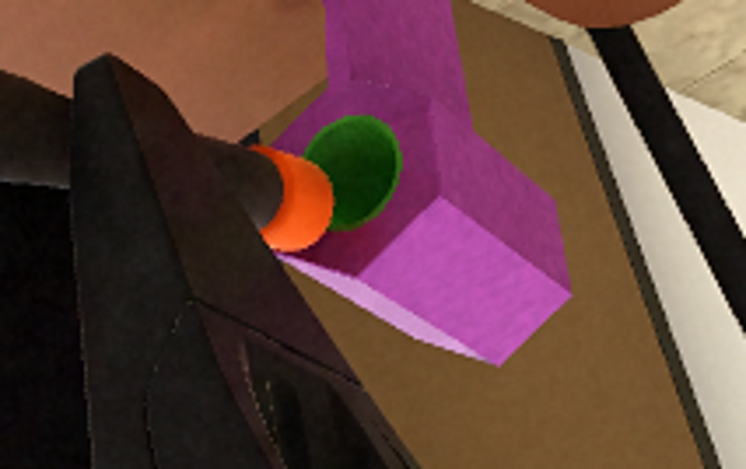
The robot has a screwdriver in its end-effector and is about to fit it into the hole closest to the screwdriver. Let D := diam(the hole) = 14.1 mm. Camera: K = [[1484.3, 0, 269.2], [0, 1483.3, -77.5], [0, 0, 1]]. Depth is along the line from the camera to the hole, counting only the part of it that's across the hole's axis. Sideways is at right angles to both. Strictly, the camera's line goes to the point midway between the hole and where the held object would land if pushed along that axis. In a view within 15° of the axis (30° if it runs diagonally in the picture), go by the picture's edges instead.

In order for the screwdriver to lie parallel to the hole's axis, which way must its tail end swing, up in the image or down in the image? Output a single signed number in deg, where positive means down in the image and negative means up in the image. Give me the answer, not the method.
-8
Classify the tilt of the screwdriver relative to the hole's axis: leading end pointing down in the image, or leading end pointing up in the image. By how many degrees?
8° up
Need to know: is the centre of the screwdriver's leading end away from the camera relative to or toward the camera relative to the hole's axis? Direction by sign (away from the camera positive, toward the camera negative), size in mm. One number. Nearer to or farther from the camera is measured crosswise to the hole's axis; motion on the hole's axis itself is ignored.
1
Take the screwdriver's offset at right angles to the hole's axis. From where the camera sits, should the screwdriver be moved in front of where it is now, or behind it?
in front
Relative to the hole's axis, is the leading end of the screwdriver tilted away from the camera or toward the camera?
away
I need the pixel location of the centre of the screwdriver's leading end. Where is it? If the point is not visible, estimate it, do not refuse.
[296, 205]
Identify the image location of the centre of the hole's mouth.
[347, 172]
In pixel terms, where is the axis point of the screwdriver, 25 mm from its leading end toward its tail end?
[191, 177]
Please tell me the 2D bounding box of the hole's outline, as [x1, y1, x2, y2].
[299, 120, 396, 225]
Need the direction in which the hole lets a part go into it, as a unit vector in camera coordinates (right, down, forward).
[0.54, 0.48, 0.69]
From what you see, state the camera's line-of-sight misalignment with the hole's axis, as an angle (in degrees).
38
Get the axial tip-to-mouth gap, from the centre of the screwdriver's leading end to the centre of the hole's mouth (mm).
3
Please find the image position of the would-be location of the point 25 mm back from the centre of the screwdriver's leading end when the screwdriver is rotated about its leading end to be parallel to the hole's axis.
[179, 129]
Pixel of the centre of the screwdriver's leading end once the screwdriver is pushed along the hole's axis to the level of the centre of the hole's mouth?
[310, 214]
